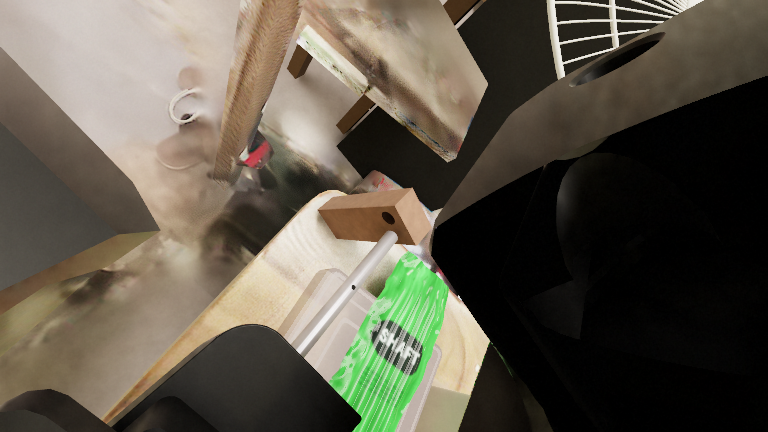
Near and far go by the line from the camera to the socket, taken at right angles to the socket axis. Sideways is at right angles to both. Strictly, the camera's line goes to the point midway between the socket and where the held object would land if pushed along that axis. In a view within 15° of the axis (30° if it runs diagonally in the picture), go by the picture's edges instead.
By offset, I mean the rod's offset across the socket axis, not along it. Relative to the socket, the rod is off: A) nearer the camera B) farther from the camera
B

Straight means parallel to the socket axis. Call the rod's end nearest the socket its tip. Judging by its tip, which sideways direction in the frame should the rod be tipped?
Right

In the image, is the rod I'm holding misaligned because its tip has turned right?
No

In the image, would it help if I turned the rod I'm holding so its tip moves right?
Yes

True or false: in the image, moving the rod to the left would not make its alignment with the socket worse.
True

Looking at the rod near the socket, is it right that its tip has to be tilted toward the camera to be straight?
Yes

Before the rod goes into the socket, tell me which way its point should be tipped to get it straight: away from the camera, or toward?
Toward

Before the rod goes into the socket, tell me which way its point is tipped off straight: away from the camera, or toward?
Away
